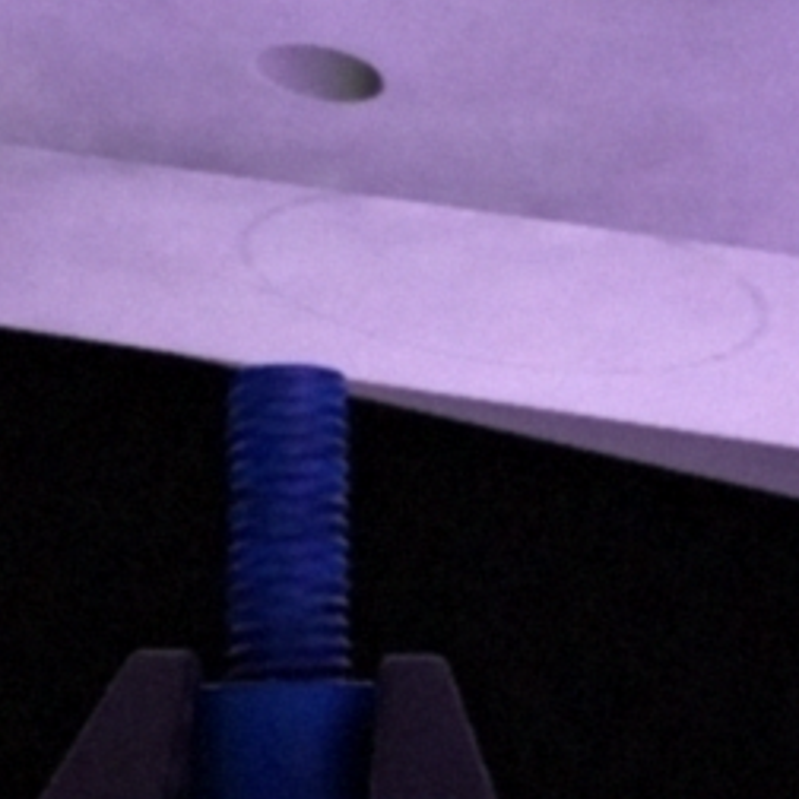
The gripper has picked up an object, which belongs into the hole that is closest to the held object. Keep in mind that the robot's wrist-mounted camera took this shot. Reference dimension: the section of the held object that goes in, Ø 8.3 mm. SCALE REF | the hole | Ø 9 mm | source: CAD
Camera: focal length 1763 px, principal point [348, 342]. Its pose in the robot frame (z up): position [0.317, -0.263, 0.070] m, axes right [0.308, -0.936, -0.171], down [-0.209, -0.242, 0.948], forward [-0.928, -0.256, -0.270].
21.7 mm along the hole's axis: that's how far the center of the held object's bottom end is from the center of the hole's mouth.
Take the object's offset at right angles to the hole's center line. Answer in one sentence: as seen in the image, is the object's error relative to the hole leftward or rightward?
Its error is rightward.

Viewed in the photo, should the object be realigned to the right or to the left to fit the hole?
Left

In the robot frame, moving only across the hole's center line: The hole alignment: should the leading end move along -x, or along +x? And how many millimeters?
-x, 0.3 mm

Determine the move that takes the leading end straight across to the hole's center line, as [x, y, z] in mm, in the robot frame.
[-0.3, 1.8, 0.0]

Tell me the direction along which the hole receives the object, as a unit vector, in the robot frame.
[0.00, 0.00, -1.00]

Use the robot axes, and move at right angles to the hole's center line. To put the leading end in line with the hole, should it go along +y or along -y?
+y

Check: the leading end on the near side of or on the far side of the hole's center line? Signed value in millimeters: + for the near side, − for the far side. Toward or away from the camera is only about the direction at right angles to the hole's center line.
-0.2

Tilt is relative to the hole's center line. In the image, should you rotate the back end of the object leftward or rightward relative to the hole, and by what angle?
Leftward, 11.1°
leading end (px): [287, 378]
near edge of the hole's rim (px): [322, 48]
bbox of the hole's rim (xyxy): [254, 46, 381, 104]
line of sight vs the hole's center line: 66.1°
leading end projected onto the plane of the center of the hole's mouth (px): [343, 82]
